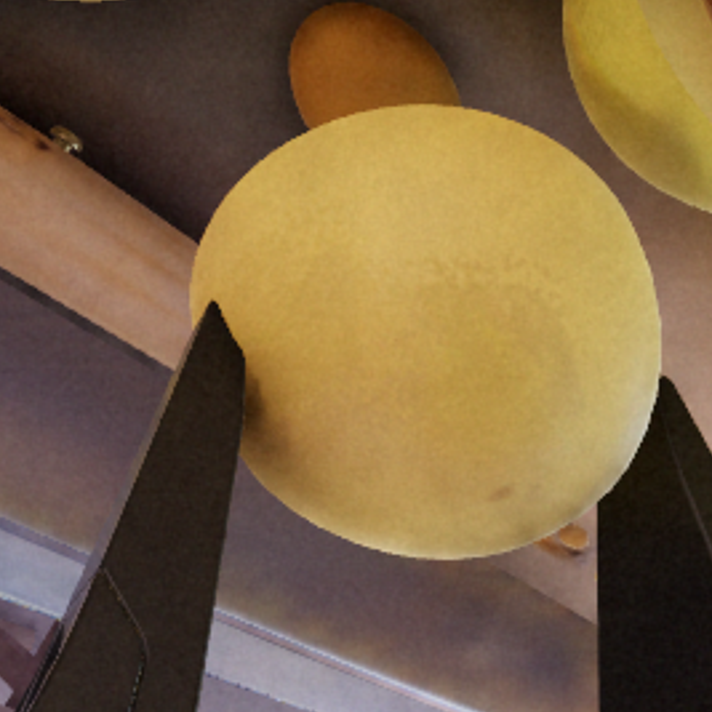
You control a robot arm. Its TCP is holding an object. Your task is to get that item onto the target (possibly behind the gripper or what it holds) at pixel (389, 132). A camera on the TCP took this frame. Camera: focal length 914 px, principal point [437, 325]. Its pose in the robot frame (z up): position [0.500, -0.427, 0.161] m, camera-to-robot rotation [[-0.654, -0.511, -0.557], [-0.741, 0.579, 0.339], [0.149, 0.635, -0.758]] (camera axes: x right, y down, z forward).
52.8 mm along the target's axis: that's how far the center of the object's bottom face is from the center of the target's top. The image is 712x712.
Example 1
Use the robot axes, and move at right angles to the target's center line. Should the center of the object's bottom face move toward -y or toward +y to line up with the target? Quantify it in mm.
1.1 mm -y
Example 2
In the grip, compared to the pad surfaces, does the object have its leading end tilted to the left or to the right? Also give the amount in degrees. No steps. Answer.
2 degrees right
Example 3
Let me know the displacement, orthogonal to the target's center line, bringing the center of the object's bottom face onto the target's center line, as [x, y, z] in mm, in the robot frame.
[2.1, -1.1, 0.0]
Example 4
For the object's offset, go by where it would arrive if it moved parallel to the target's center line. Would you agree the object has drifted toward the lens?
No
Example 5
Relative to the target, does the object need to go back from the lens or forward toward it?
Forward toward the lens, 2.3 mm.
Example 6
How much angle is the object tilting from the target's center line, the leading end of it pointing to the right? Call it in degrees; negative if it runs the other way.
-4
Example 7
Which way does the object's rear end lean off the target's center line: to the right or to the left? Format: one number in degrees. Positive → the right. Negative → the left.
+4
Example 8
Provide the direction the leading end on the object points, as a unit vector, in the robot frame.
[0.02, 0.08, -1.00]
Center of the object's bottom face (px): [435, 328]
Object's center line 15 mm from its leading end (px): [462, 400]
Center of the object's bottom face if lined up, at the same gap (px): [431, 316]
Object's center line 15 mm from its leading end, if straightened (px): [453, 404]
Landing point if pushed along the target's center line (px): [392, 143]
